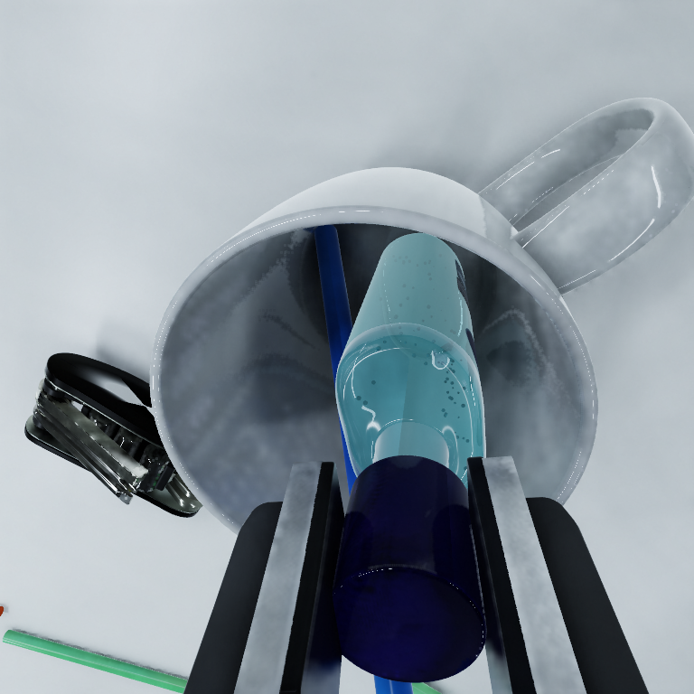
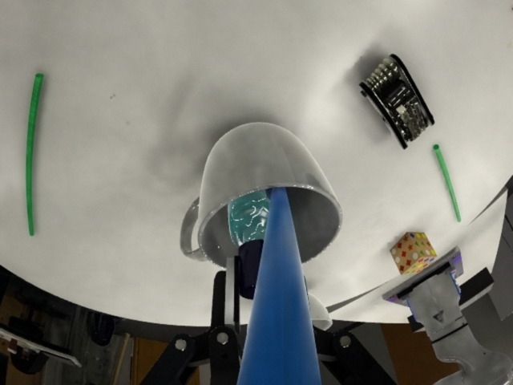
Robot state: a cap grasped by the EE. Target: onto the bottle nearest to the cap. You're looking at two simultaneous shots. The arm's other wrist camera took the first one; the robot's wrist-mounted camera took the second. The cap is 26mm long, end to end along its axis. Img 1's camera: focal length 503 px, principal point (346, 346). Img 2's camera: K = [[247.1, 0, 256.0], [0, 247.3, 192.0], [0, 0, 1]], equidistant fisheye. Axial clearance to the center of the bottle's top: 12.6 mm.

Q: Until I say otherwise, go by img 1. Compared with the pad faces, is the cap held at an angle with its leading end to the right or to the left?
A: Right
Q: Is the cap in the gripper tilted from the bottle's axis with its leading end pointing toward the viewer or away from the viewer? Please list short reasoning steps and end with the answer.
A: If it were straight, the cap would be seen about 44° from end-on
It's seen about 40° from end-on
Its tail end leans 44 - 40 = 4° toward the viewer, so its leading end points away from the viewer
=> Away
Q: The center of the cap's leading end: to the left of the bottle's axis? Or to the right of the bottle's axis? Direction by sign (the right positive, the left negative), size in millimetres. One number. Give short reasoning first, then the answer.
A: Leading end at (409, 504), bottle at (411, 453)
Gap along the axis ≈ 12.6 mm
Pushed straight on, it lands at (413, 460)
Its miss has a component of 1.8 px to the right
Scale that way ≈ 4.84 px/mm
Offset = 1.8 / 4.84 = 0.4 mm
=> 0.4
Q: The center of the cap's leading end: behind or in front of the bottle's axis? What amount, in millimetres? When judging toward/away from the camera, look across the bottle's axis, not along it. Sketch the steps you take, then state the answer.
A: Img 1: leading end at (409, 504), bottle at (411, 453)
Img 2: leading end at (257, 249), bottle at (255, 234)
Let g be the gap along the axis, d the offset away from img 1's camera, and s the offset to the right in img 1
s ≈ 0.4 mm
In img 1 it looks 9.4 mm out along the axis: 0.63 g + 0.78 d = 9.4
In img 2 it looks 8.9 mm out along the axis: 0.8 g - 0.58 d - 0.16 s = 8.9
Solving: g = 12.6 mm, d = 1.9 mm
=> Behind, 1.9 mm
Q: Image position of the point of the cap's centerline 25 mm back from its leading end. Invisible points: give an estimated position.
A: (403, 622)
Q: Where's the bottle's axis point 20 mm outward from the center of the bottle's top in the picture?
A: (405, 526)
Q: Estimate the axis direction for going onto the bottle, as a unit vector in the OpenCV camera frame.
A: [0.17, -0.45, 0.88]
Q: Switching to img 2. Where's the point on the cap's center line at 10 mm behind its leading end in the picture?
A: (259, 265)
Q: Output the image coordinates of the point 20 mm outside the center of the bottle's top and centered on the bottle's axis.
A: (259, 262)
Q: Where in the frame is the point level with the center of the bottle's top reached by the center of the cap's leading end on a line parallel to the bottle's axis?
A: (255, 232)
